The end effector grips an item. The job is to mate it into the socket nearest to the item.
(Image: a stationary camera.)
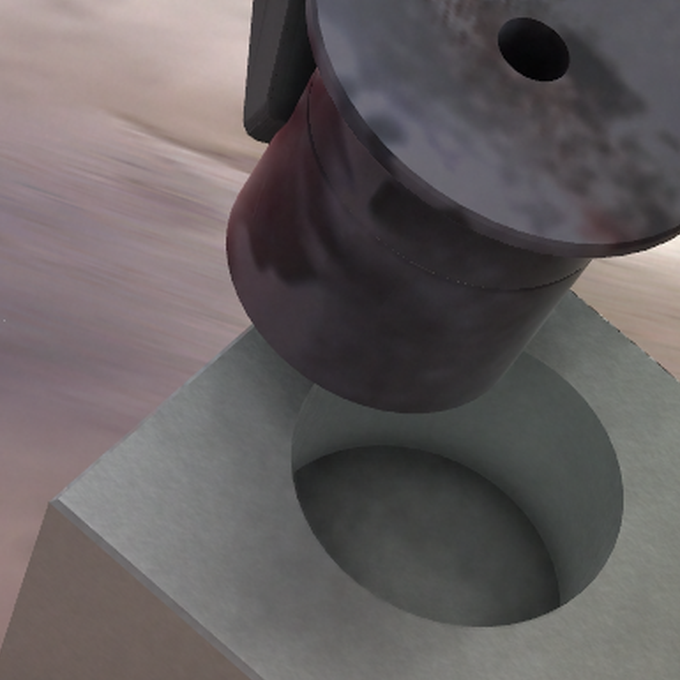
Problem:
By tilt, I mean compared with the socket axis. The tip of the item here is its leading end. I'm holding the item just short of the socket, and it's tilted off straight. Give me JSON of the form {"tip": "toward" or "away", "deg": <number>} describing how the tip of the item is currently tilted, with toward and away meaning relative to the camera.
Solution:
{"tip": "toward", "deg": 5}

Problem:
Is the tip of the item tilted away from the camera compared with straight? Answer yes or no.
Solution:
no

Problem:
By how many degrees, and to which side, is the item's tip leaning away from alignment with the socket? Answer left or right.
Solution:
7 degrees, left

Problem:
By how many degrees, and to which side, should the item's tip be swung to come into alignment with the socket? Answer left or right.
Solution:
7 degrees, right

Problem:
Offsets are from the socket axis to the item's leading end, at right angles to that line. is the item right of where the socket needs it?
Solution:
no

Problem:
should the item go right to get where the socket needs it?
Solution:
yes

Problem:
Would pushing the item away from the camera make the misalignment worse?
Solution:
Yes

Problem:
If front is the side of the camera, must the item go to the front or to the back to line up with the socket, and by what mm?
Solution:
To the front, 11.8 mm.
